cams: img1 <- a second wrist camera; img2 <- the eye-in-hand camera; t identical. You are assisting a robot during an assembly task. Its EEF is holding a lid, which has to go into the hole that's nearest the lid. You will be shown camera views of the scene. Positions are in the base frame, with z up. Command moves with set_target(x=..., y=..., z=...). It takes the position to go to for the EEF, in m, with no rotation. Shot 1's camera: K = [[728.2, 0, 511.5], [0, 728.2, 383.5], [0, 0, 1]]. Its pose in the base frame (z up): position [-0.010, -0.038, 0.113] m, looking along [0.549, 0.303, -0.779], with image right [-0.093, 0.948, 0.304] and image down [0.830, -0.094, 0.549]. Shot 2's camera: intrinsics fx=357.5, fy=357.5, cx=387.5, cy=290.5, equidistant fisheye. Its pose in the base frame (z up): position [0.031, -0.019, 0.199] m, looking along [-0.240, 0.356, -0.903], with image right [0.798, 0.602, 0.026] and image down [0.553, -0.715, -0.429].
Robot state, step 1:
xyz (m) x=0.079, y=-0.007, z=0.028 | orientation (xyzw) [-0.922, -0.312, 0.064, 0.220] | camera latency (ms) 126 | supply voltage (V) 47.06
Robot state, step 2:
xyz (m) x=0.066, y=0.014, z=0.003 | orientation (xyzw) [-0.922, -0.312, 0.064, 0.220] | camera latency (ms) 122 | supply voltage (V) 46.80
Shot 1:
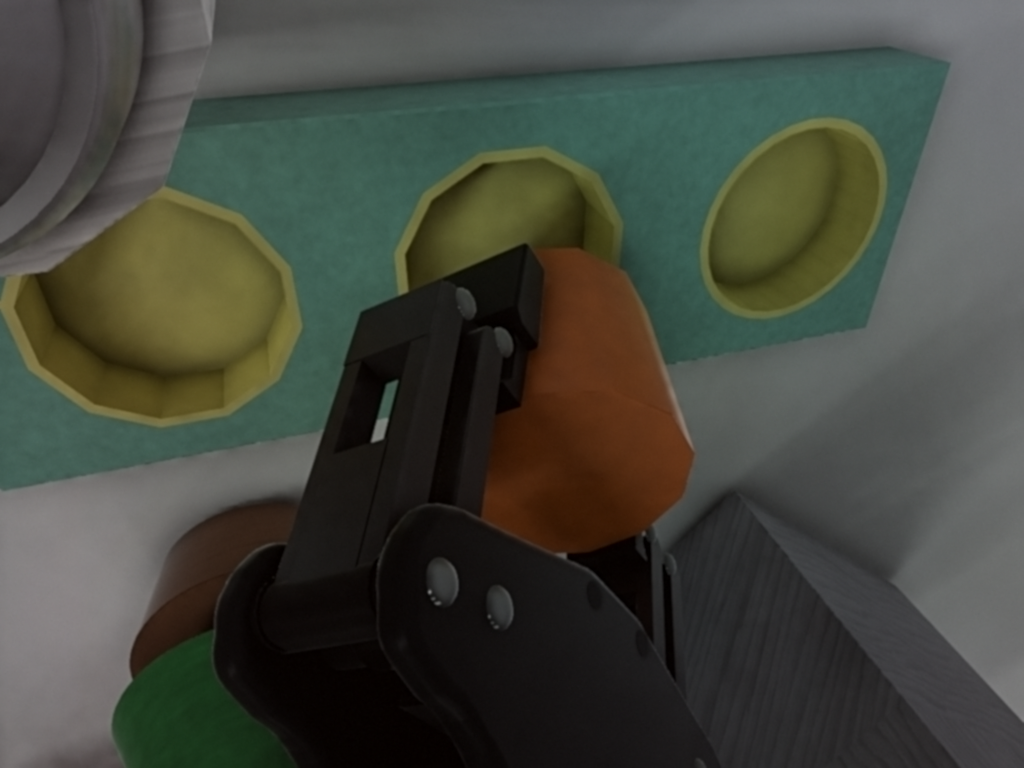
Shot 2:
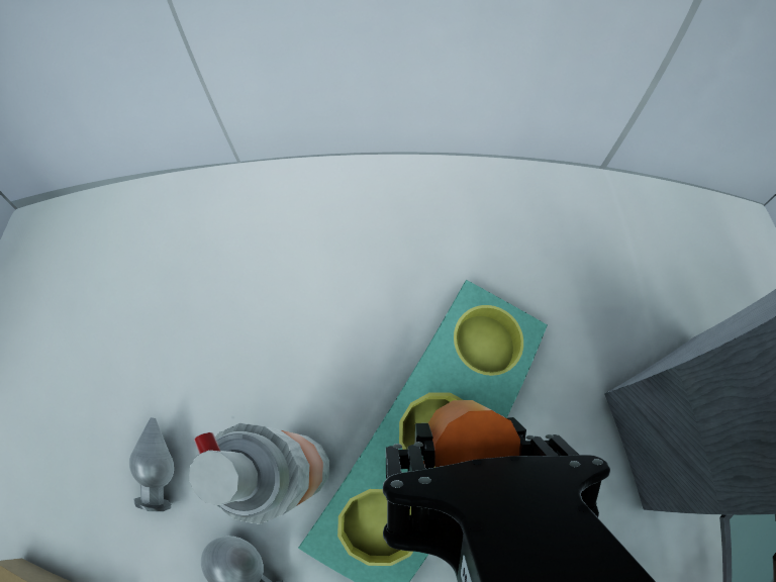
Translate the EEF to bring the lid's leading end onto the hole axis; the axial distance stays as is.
set_target(x=0.056, y=0.010, z=0.003)
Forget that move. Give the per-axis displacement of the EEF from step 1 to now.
x=-0.013, y=0.021, z=-0.025
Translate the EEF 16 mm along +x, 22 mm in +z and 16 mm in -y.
set_target(x=0.082, y=-0.002, z=0.025)
